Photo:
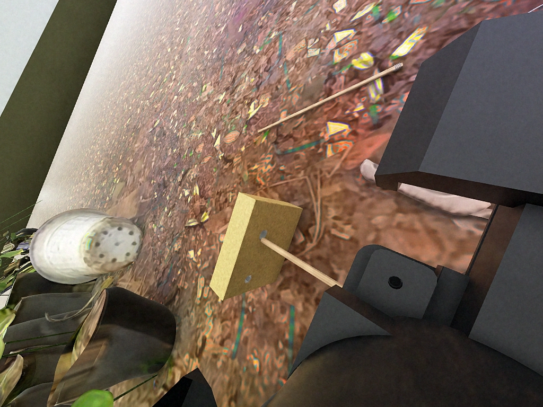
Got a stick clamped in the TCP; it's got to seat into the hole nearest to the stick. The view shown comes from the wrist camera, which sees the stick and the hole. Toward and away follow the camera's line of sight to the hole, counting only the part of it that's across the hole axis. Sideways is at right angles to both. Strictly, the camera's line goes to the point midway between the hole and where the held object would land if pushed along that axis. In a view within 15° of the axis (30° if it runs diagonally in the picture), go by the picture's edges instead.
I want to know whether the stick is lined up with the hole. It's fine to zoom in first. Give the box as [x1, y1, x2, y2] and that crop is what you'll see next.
[220, 200, 320, 300]
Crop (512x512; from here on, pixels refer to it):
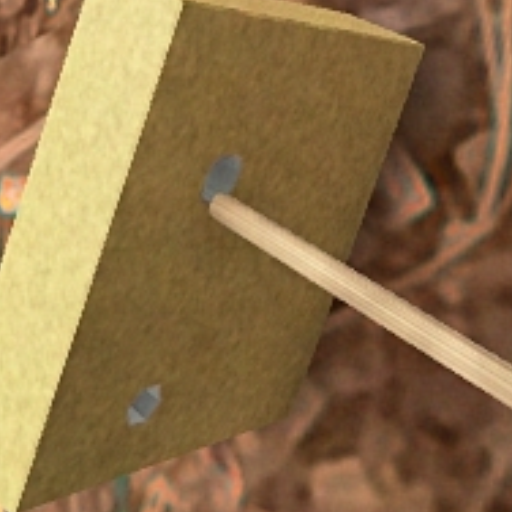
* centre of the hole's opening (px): [221, 179]
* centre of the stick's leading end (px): [216, 203]
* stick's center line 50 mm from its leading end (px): [436, 339]
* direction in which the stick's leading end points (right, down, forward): [-0.72, -0.31, 0.62]
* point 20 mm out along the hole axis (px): [297, 226]
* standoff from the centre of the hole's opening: 3.8 mm
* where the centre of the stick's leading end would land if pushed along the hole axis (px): [203, 195]
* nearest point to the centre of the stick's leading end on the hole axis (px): [235, 188]
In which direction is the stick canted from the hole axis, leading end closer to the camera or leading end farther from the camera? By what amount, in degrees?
farther, 0.4°
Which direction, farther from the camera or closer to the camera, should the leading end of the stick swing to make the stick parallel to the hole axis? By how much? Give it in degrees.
closer, 0.4°
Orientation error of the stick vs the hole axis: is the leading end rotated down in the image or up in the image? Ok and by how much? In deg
down, 0.6°
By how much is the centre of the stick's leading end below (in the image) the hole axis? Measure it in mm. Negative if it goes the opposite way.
4.3
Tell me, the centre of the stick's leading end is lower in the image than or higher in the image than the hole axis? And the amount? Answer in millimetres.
lower, 4.3 mm
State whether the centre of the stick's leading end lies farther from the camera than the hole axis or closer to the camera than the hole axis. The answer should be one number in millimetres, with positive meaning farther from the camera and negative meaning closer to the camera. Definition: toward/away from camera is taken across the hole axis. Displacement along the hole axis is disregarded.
-2.5
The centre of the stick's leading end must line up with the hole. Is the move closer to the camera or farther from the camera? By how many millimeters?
farther, 2.5 mm
